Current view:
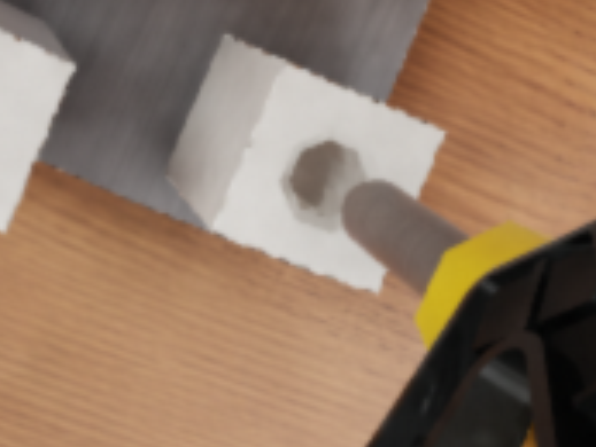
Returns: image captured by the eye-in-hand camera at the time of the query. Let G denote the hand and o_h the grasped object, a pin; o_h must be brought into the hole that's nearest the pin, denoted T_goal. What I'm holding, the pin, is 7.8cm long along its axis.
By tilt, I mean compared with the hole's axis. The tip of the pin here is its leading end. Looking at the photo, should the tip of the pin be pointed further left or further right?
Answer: It should be pointed further right.
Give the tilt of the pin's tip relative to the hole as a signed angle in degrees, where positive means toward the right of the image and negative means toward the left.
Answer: -4°
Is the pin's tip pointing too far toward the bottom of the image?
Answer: No
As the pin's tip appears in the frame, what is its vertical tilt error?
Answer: Tip tilted up
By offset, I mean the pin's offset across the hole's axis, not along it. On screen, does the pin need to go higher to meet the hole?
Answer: No
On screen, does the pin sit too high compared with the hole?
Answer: Yes
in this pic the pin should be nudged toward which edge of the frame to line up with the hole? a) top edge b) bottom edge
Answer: b
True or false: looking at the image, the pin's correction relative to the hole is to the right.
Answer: True
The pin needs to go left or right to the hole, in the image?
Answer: Right
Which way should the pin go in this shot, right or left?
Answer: It should go right.
